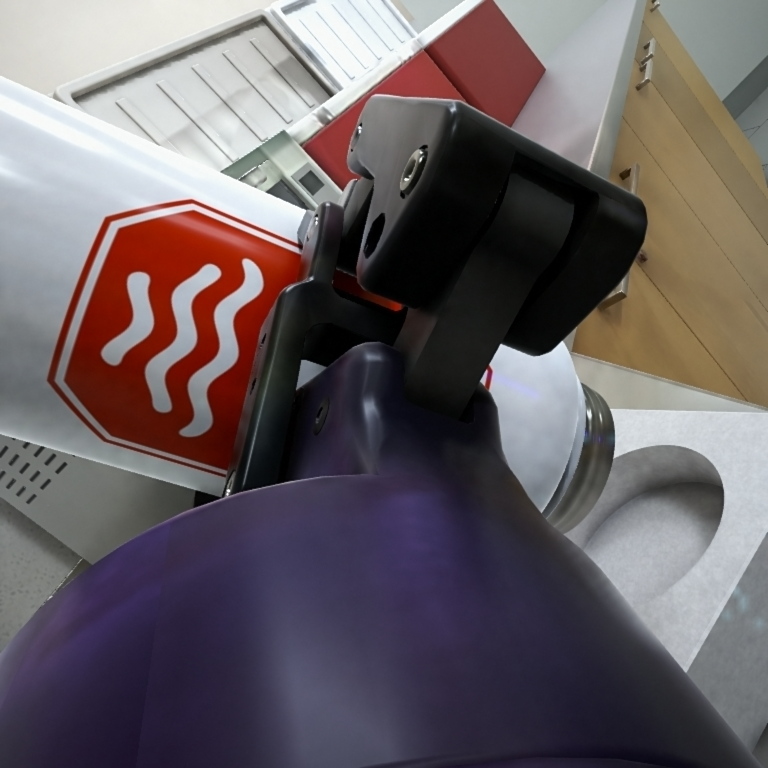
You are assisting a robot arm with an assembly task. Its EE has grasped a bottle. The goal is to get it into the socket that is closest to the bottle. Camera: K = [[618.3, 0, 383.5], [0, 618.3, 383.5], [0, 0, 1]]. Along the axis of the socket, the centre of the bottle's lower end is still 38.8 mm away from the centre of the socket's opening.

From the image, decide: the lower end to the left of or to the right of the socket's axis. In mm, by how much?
left, 1.2 mm
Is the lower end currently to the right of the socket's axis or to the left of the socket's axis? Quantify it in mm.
left, 1.2 mm
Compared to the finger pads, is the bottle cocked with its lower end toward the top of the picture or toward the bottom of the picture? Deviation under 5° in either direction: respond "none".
none
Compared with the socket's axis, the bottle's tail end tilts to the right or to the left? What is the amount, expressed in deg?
left, 23°
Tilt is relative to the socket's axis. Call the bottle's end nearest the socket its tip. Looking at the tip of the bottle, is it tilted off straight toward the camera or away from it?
Away
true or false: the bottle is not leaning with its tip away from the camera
false
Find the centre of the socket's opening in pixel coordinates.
[622, 522]
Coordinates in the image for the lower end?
[560, 461]
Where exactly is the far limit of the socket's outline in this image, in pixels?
[582, 479]
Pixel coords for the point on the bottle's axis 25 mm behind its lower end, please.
[502, 440]
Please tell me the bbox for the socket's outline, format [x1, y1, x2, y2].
[539, 445, 724, 612]
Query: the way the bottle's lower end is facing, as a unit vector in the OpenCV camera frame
[0.90, 0.33, 0.29]
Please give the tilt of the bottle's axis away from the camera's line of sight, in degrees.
56°
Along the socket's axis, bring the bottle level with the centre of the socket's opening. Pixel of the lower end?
[622, 526]
